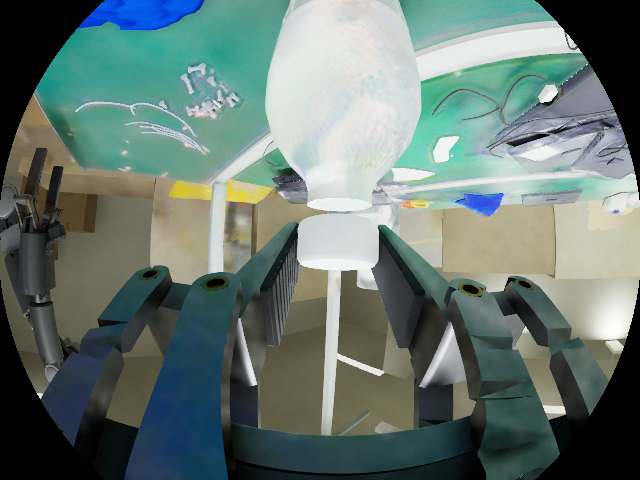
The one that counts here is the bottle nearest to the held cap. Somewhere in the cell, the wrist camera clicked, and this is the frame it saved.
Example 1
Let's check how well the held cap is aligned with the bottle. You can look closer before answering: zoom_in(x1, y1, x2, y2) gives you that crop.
zoom_in(260, 190, 380, 310)
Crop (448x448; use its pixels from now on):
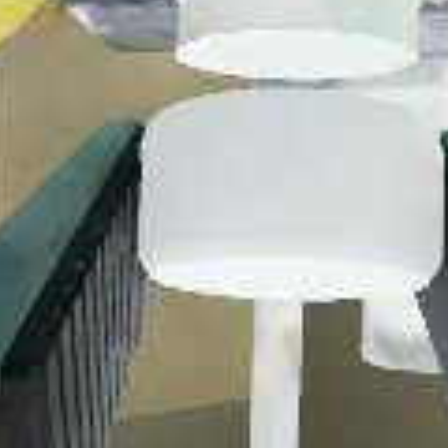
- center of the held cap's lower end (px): (292, 141)
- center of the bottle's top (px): (296, 57)
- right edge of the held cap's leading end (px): (439, 145)
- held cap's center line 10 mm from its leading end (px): (290, 223)
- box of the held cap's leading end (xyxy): [143, 86, 440, 180]
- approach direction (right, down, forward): [0.03, -1.00, 0.05]
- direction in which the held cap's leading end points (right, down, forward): [0.04, -0.97, 0.25]
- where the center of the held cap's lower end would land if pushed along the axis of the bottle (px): (294, 53)
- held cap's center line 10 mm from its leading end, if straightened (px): (290, 224)
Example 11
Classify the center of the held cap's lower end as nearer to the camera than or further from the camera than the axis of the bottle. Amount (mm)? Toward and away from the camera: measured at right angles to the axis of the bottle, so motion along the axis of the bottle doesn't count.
Hard to tell from this view: probably between 7.0 mm nearer and 3.0 mm further. A closer look or another angle would help.
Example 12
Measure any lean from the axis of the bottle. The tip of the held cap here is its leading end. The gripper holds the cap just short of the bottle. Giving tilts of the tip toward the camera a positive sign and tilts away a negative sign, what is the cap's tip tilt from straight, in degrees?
-12.0°
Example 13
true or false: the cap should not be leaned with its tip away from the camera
true
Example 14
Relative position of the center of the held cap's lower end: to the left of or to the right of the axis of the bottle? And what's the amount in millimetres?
0.3 mm left
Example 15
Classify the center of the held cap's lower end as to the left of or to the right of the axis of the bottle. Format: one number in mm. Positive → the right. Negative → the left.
-0.3
